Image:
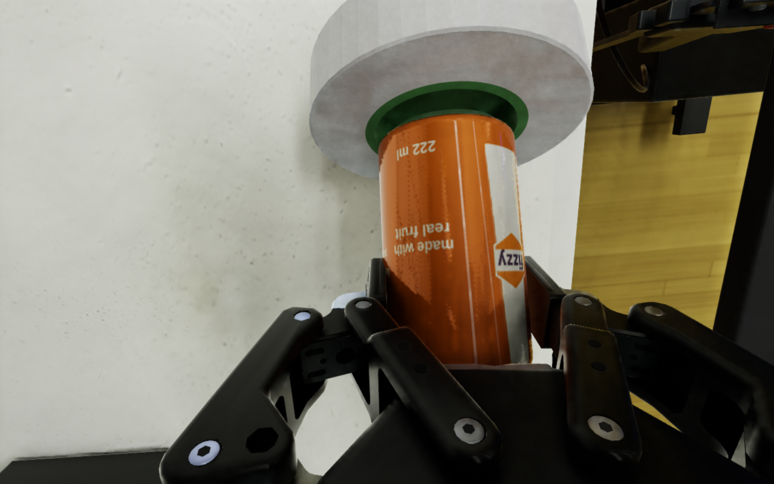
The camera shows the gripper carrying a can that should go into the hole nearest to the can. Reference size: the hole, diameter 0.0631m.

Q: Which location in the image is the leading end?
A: (443, 133)

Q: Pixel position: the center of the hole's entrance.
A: (444, 133)

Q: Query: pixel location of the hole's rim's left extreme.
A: (376, 141)

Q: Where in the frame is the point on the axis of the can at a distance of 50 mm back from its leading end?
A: (450, 247)

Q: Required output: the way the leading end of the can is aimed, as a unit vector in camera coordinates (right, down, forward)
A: [-0.04, -0.99, 0.11]

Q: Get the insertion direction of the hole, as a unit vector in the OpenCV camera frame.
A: [-0.03, -0.97, 0.24]

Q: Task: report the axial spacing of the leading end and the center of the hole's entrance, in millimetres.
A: 3.5 mm

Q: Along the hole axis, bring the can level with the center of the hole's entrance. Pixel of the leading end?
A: (443, 126)

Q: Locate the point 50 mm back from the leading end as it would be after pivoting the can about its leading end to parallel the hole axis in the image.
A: (452, 244)

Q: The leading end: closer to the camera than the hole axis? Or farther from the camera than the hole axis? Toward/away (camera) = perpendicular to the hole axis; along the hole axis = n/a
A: closer

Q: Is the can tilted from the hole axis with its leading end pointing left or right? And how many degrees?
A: right, 1°

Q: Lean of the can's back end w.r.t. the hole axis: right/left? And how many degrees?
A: left, 1°

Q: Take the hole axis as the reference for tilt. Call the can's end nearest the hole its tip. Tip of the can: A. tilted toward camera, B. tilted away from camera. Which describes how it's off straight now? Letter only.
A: A

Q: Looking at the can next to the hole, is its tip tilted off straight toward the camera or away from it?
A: Its tip is tilted off toward the camera.

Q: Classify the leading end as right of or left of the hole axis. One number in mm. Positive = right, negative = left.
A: -0.3
